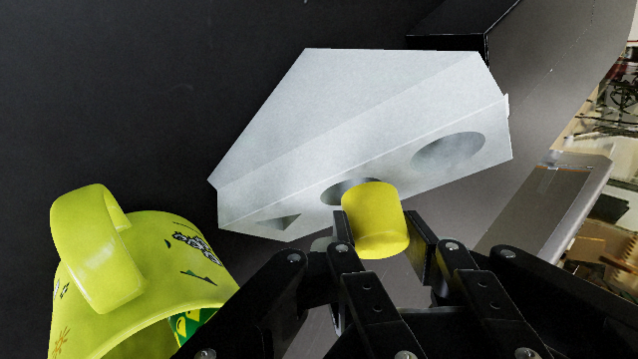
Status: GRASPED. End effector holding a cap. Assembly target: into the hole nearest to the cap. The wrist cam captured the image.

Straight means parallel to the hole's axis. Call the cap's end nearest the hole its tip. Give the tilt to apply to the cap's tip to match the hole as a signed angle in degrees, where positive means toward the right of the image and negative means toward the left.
-3°
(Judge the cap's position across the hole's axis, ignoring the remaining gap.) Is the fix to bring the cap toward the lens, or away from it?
Toward the lens, 3.9 mm.
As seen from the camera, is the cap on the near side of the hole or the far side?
far
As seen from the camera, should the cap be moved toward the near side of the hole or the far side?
near
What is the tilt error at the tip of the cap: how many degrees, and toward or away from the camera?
11° away from the camera
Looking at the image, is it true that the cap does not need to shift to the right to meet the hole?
Yes
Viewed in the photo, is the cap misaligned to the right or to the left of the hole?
Right
